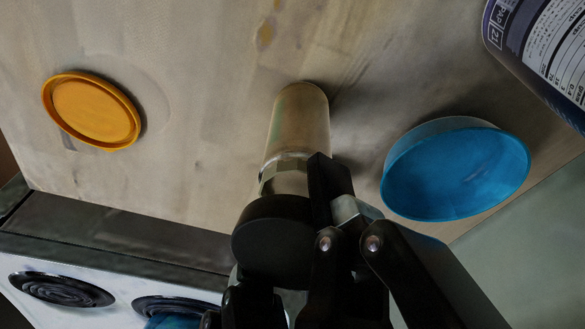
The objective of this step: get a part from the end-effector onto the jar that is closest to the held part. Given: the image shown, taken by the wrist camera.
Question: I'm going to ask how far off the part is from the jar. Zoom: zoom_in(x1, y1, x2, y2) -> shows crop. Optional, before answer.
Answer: zoom_in(150, 30, 430, 310)
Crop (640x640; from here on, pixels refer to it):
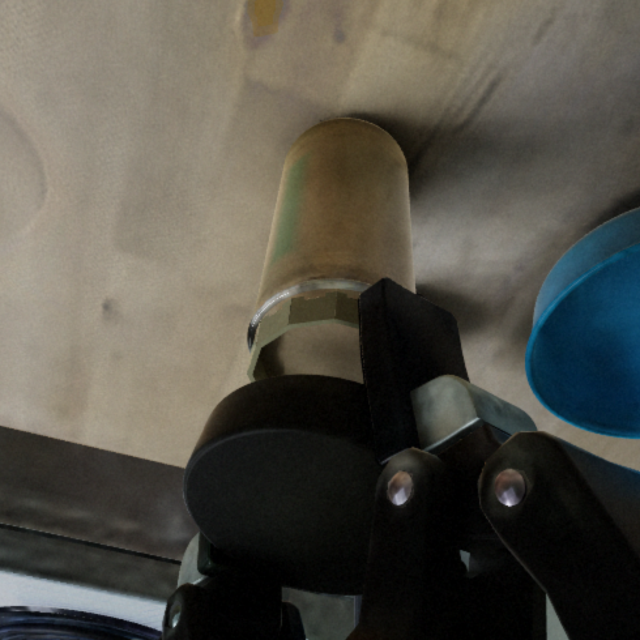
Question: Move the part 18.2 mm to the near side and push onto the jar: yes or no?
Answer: No. That move goes the wrong way. Swing the part's tail end 8 deg right and 6 deg to the far side, pivoting on its leading end. Shift the part 18.2 mm to the far side. Then push it straight on.
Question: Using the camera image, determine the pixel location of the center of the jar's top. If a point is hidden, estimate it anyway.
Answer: (331, 378)
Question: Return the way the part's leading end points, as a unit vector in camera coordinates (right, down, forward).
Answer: [0.20, -0.60, 0.78]
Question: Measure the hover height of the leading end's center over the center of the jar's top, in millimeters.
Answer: 37.5 mm
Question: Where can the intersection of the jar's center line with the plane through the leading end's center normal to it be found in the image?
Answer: (322, 511)
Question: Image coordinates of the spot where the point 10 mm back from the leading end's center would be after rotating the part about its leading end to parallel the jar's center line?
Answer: (322, 511)
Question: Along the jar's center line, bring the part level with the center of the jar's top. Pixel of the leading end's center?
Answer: (334, 330)
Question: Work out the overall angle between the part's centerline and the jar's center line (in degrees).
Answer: 10 deg
